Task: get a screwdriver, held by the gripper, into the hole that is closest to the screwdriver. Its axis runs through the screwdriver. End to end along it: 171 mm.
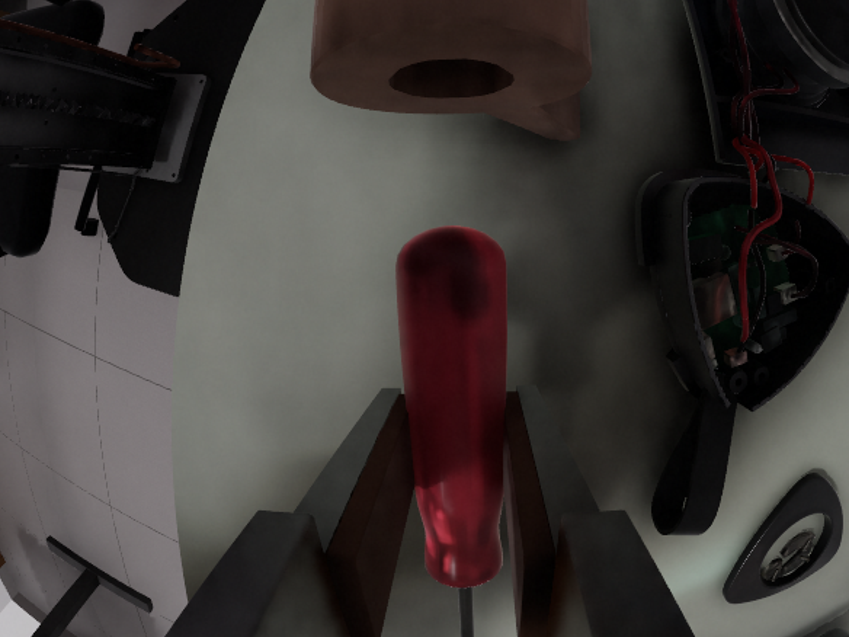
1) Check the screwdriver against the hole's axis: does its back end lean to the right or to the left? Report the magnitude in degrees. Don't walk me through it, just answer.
0 degrees
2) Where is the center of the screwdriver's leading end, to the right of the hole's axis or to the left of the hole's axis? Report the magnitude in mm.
0.4 mm left
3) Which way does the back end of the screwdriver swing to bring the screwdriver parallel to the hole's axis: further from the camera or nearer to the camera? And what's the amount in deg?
1 degree further
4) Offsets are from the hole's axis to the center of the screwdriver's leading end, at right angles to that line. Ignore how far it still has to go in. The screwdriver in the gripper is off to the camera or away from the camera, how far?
To the camera, 2.2 mm.
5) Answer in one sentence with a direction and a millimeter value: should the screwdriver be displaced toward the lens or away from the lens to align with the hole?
It should be displaced 2.2 mm away from the lens.
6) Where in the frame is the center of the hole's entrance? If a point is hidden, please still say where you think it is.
[451, 80]
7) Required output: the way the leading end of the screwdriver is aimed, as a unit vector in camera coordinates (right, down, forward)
[-0.02, -0.94, -0.35]
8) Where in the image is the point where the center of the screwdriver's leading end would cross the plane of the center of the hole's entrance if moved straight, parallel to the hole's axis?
[448, 76]
